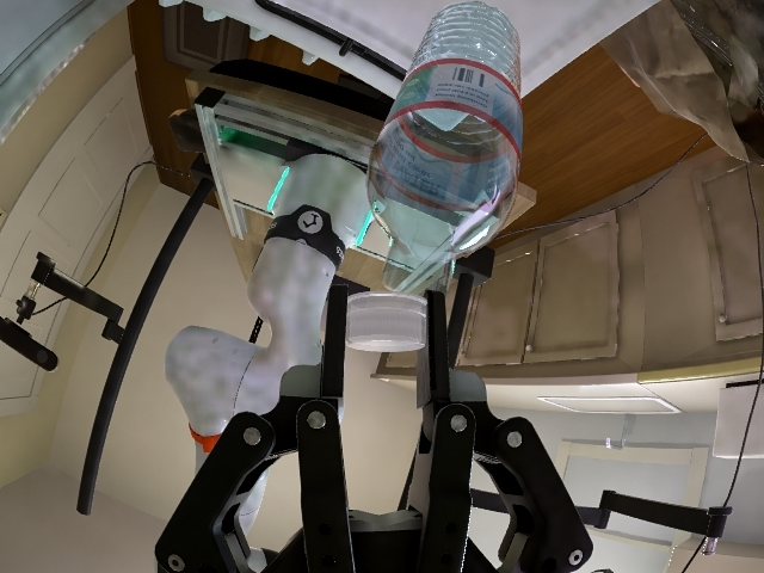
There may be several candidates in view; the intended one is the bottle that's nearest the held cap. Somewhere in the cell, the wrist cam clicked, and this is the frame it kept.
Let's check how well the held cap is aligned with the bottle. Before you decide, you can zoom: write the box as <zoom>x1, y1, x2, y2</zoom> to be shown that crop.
<zoom>310, 220, 510, 420</zoom>
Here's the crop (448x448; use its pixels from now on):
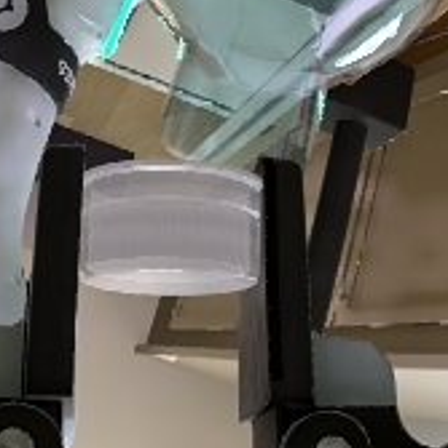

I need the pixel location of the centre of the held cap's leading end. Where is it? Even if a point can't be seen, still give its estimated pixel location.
(170, 186)

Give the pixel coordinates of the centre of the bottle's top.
(232, 151)

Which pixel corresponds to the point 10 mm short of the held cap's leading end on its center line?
(168, 251)

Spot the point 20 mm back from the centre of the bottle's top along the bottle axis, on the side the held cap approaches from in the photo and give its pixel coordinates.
(197, 273)

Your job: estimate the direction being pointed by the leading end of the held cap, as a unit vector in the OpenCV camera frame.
[0.02, -0.95, 0.31]

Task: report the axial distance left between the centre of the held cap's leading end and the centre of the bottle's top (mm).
8

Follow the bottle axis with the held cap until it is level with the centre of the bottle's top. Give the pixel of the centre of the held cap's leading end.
(184, 138)

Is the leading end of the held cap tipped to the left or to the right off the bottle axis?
Left

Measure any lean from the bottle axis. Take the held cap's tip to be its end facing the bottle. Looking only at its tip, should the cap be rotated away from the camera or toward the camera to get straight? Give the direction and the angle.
Away from the camera, 3.0°

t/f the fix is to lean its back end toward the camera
true

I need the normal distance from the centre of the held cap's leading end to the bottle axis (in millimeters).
8
